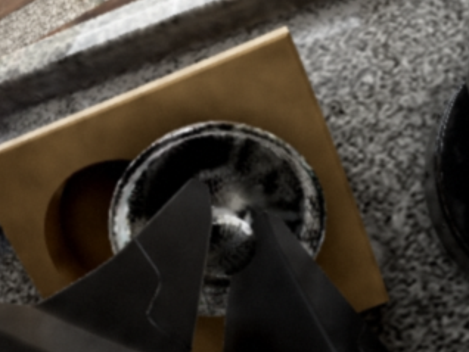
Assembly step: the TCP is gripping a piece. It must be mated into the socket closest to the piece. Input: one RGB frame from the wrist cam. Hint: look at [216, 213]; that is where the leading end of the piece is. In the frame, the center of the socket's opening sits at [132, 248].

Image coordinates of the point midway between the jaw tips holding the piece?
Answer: [217, 215]
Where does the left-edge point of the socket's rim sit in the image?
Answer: [45, 211]
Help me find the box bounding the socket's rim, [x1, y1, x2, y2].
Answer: [44, 159, 229, 321]
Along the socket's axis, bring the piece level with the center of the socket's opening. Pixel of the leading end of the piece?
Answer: [218, 204]
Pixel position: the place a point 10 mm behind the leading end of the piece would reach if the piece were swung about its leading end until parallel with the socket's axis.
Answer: [211, 235]
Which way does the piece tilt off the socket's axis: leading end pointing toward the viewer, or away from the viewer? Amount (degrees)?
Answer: 4° away
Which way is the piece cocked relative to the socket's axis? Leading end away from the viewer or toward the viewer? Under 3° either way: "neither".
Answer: Away
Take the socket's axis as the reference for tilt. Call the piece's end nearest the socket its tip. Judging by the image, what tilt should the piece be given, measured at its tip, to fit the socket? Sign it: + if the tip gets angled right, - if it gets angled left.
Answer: 9°
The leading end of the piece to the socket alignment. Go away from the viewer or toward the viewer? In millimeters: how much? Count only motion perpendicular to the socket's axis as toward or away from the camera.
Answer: 19.4 mm away
